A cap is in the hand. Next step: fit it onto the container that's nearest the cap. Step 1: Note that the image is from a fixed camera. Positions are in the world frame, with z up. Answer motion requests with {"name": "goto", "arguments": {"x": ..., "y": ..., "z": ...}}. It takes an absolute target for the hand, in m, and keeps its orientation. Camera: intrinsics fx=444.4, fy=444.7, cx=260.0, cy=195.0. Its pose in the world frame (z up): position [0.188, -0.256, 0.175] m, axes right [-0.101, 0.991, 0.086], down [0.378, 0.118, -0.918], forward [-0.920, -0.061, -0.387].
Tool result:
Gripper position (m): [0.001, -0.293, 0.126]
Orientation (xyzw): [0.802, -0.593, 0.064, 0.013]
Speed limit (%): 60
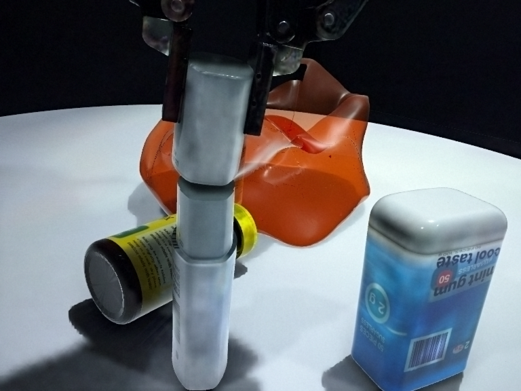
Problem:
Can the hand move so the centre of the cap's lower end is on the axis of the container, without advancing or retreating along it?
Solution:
{"name": "goto", "arguments": {"x": 0.011, "y": -0.290, "z": 0.126}}
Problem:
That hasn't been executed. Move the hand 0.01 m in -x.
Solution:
{"name": "goto", "arguments": {"x": -0.009, "y": -0.293, "z": 0.126}}
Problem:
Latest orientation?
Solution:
[0.802, -0.593, 0.064, 0.013]
